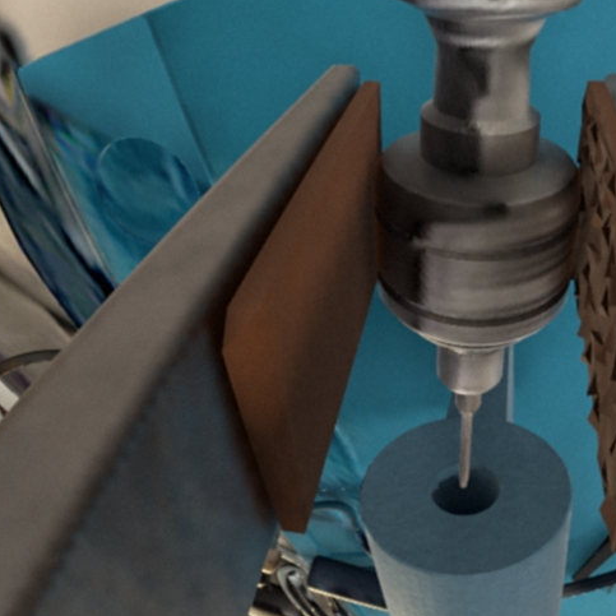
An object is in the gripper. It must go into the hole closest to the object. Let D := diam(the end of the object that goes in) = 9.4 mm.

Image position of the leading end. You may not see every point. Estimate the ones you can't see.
[463, 486]

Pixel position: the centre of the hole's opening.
[465, 488]

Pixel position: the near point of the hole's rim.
[467, 515]

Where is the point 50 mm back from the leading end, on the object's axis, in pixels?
[476, 239]

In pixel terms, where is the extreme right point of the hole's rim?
[500, 485]

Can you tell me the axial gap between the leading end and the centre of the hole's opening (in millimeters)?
5 mm

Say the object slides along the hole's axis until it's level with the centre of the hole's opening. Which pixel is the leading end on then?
[464, 503]

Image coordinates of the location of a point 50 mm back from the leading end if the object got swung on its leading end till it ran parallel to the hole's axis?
[443, 240]

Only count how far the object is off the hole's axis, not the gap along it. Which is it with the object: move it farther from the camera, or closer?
Move it farther from the camera, 3 mm.

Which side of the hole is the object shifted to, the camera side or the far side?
The camera side, 3 mm.

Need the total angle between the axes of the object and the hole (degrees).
5 deg
